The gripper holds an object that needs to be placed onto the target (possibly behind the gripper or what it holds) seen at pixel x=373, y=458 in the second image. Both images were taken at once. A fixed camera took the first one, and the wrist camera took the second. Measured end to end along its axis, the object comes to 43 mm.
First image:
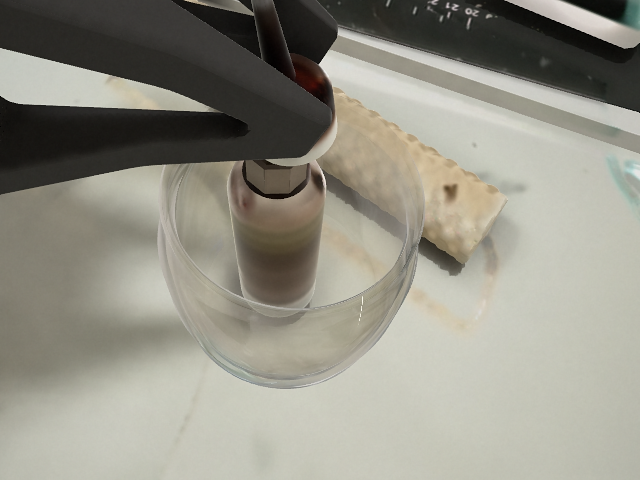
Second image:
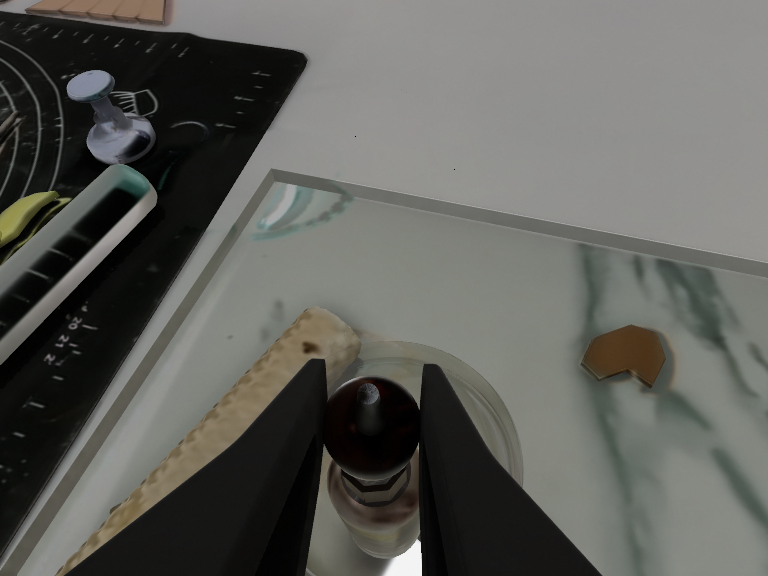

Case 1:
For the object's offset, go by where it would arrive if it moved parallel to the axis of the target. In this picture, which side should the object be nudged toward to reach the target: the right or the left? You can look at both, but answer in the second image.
It should be nudged toward the left.
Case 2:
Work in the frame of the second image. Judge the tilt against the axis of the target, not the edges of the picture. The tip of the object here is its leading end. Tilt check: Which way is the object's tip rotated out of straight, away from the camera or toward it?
The tip is rotated 11° away from the camera.
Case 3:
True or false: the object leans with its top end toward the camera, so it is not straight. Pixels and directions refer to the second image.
True
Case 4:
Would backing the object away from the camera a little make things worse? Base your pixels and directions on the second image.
Yes
